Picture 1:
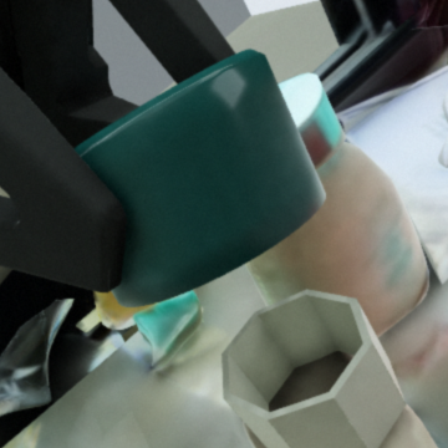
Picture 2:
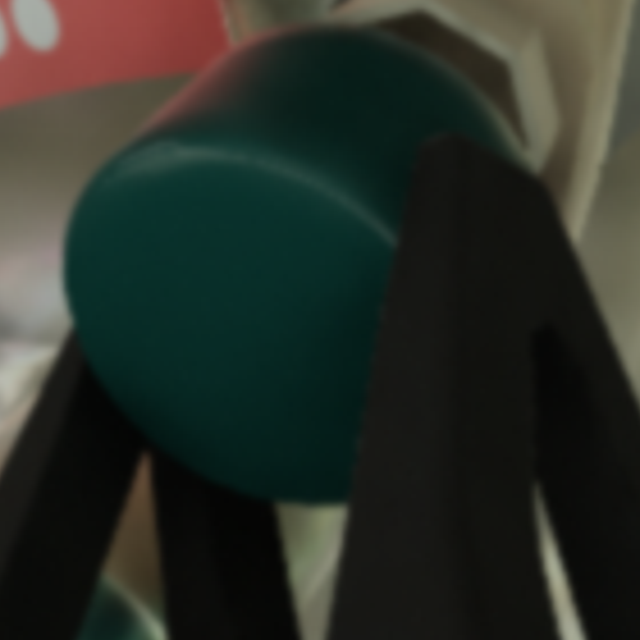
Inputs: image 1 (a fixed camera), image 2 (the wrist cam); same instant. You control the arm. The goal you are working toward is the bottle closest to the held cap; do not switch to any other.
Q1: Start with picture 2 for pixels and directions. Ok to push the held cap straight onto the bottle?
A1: No. Tilt the held cap's back end 10.1° right and 14.5° up in the image, pivoting on its leading end. Then slide it straight on.
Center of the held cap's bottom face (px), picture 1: (216, 245)
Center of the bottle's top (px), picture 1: (288, 348)
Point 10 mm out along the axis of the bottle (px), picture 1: (264, 312)
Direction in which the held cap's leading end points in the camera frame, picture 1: [0.48, 0.83, 0.28]
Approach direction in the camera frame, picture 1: [0.55, 0.65, 0.52]
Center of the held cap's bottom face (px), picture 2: (352, 205)
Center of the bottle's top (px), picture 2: (403, 136)
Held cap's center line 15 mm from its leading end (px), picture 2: (283, 293)
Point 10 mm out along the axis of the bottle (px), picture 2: (384, 159)
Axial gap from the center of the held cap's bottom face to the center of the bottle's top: 26.3 mm
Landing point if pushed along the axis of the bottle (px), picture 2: (404, 139)
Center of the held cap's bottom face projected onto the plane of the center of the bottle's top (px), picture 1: (287, 348)
